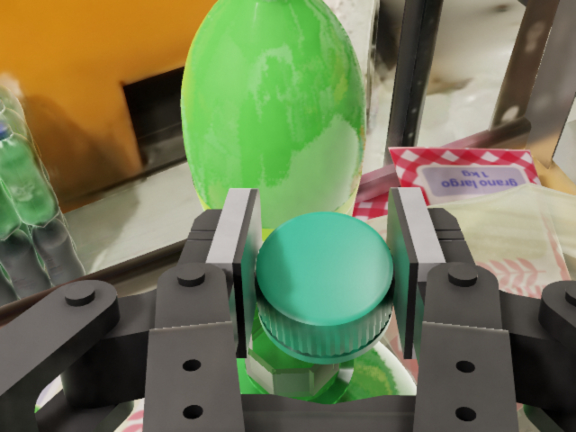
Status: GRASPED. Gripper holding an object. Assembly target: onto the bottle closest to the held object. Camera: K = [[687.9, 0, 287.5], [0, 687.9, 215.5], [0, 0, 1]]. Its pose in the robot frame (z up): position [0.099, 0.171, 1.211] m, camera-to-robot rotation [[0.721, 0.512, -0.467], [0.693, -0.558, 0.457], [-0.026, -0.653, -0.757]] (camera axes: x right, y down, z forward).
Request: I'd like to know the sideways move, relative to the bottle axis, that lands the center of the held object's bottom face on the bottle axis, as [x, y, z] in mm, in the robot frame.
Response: [-7.4, -4.2, 0.0]

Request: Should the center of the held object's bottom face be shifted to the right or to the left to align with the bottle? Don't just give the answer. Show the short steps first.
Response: Bottom at (324, 302), bottle at (291, 330)
Gap along the axis ≈ 15.3 mm
Pushed straight on, it lands at (323, 336)
Its miss has a component of 32.8 px to the right
Scale that way ≈ 3.97 px/mm
Offset = 32.8 / 3.97 = 8.3 mm
Answer: Left

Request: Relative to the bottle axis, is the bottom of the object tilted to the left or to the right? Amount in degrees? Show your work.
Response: Bottom at (324, 302)
10 mm back along its center line: (324, 279)
If it were straight, that would be at (325, 277)
The difference has a component of 1.0 px to the left
At about 4.49 px/mm, that's 1.0 / 4.49 = 0.2 mm
Its tail end leans asin(0.2 / 10) = 1° that way, so its bottom points to the right
Answer: Right, 1°

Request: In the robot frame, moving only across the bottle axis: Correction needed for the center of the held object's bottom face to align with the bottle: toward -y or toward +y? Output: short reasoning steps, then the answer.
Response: Move to the right ≈ -8.3 mm, along [0.73, 0.69, 0.00]
Move away from the viewer ≈ 2.0 mm, along [-0.69, 0.73, 0.00]
y: -8.3 × 0.69 + 2.0 × 0.73 = -4.3 mm
Answer: -y

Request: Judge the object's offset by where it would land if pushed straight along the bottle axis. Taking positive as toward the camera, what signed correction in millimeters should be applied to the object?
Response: -2.0 mm

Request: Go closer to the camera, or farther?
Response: Farther.
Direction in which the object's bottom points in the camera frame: [0.05, 0.62, 0.79]
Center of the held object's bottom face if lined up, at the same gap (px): (289, 295)
